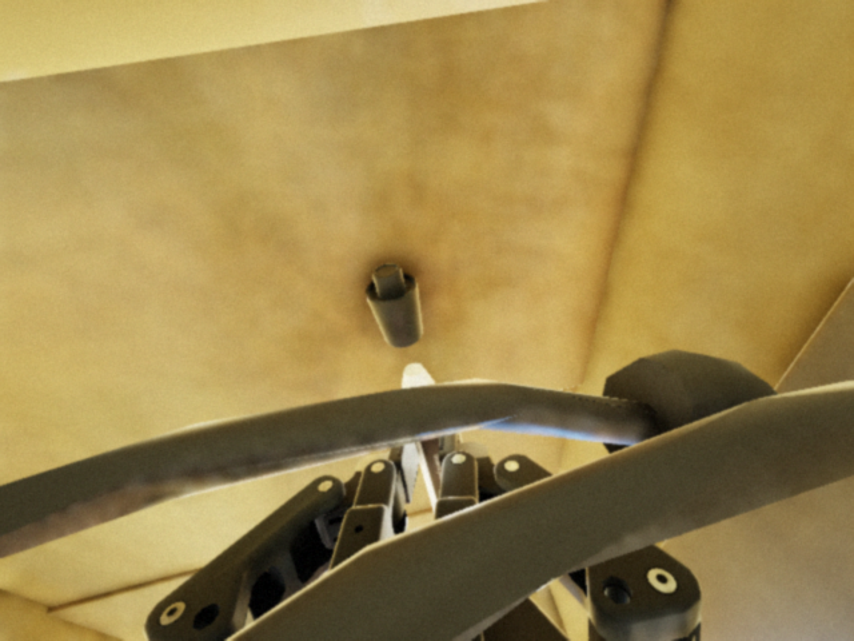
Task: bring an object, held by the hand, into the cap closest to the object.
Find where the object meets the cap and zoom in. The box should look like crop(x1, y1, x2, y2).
crop(360, 270, 500, 410)
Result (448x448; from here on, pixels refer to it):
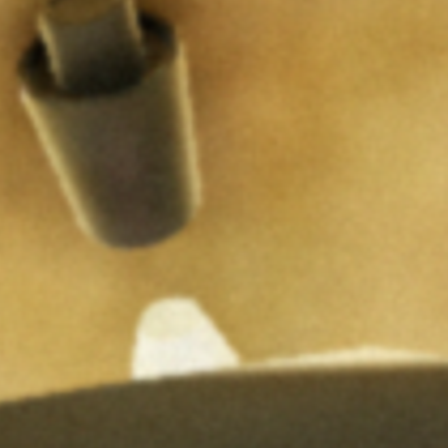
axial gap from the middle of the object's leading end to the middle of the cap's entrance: 12 mm
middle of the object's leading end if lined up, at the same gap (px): (158, 274)
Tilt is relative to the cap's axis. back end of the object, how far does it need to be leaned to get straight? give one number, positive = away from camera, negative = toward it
+5.0°
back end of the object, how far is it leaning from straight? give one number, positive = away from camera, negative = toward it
-5.0°
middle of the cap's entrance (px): (139, 206)
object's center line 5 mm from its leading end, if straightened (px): (177, 345)
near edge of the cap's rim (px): (150, 244)
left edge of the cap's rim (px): (82, 222)
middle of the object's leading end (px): (170, 319)
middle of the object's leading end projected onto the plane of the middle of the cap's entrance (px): (151, 251)
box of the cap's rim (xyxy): [82, 169, 197, 247]
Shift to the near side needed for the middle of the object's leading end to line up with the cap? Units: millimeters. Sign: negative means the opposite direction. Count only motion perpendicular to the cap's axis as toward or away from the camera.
-9
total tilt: 5.0°
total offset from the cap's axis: 9 mm
